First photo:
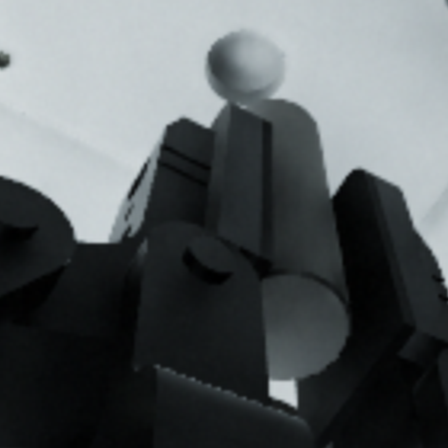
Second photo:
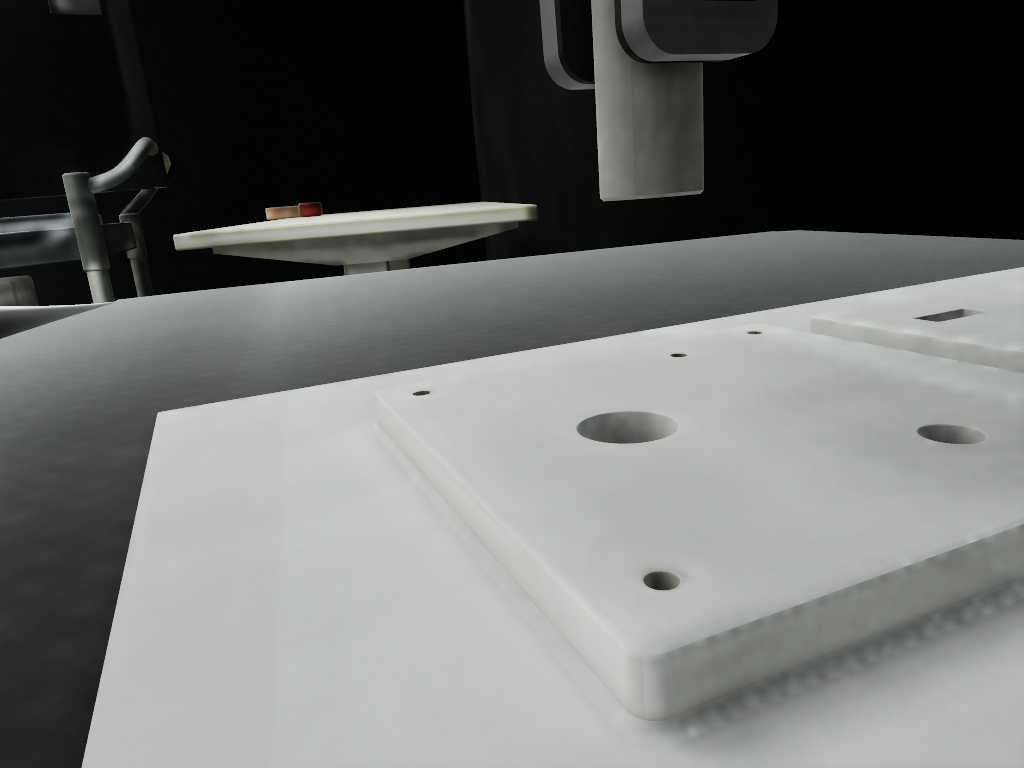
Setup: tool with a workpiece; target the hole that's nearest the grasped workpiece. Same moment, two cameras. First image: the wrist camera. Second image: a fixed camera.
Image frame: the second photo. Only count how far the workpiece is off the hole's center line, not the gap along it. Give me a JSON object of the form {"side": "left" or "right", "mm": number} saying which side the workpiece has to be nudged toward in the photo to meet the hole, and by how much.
{"side": "left", "mm": 5.2}
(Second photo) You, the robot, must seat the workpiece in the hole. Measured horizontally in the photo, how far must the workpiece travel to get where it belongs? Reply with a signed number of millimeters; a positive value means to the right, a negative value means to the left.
-5.2 mm
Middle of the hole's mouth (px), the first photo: [246, 68]
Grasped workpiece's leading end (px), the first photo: [273, 140]
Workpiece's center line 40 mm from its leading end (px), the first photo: [281, 281]
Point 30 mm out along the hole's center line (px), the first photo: [245, 131]
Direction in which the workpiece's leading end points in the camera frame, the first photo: [-0.06, -0.36, 0.93]
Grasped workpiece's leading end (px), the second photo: [651, 197]
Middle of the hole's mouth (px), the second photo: [627, 425]
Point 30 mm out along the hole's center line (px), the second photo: [620, 250]
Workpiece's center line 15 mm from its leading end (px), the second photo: [648, 96]
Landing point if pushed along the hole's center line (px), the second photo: [657, 425]
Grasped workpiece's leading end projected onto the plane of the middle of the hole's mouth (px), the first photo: [268, 59]
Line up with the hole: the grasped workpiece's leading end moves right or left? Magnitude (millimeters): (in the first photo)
Left, 4.7 mm
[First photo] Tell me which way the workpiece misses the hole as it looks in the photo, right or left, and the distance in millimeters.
Right, 4.7 millimeters
